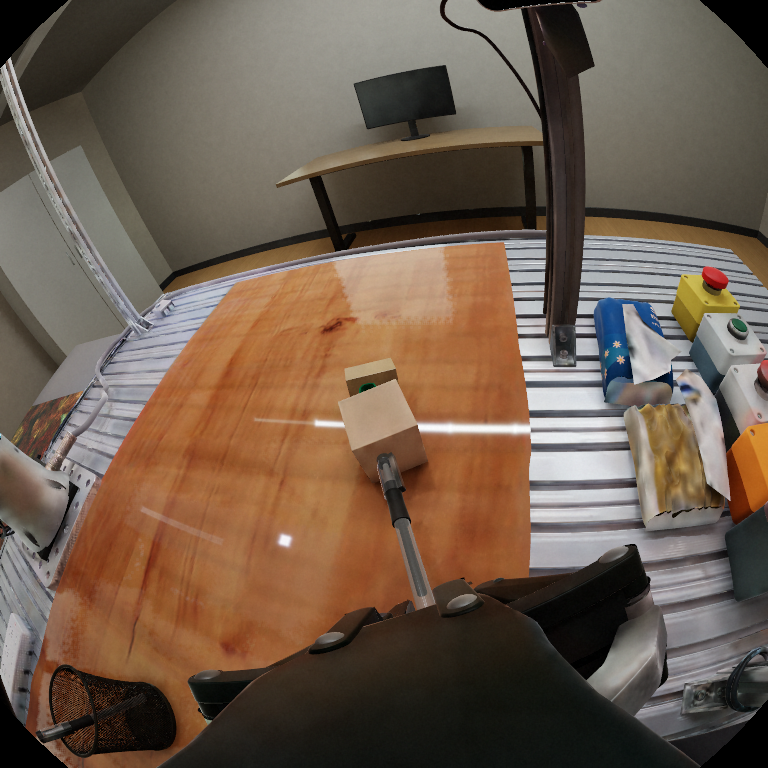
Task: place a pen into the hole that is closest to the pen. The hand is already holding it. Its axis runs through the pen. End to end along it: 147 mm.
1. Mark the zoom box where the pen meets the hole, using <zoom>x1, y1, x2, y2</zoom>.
<zoom>310, 330, 490, 510</zoom>
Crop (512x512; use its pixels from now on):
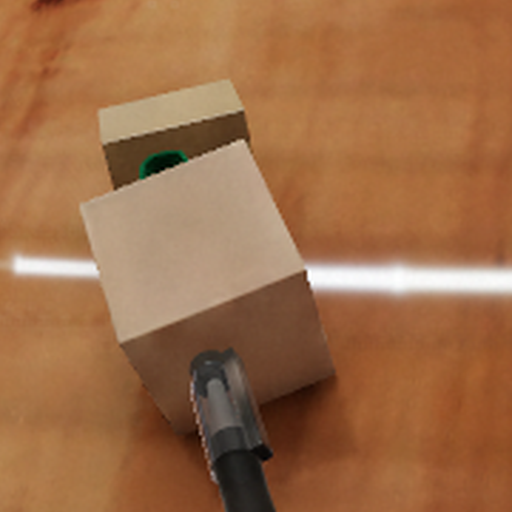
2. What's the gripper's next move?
It's lined up and straight, so slide it straight in.
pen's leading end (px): (213, 363)
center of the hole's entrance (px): (164, 170)
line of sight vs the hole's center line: 25.7 deg
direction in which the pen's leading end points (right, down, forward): [-0.16, -0.41, 0.90]
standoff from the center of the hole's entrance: 120.4 mm
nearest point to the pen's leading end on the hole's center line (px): (212, 363)
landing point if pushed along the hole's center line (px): (165, 170)
